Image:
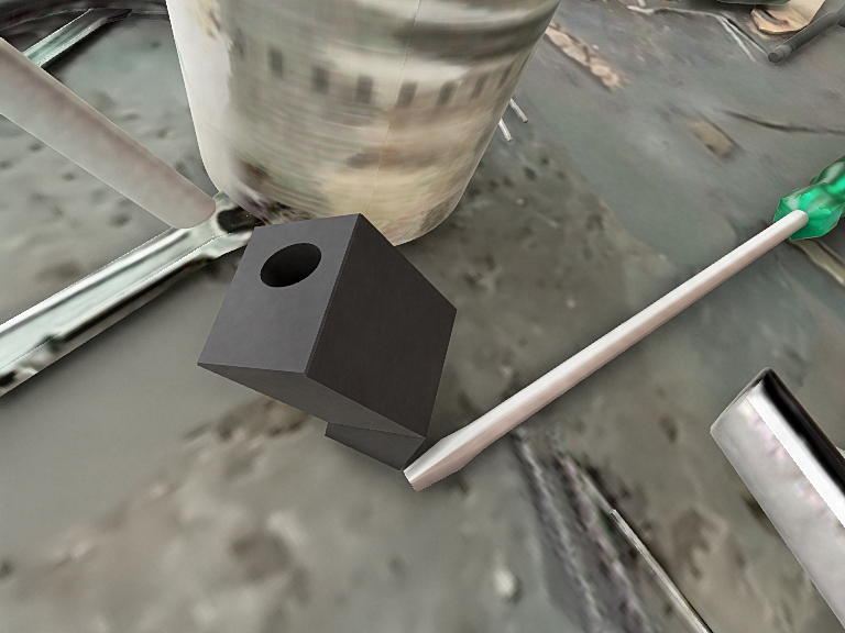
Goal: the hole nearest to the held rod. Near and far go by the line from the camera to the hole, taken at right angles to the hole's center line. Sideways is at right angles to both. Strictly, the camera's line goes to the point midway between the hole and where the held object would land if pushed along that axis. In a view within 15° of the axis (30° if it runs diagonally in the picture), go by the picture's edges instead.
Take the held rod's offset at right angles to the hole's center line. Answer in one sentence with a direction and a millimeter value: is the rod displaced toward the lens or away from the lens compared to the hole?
It is displaced 1.9 mm away from the lens.
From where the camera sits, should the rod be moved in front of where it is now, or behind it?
in front
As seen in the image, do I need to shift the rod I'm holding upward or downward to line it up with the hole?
upward
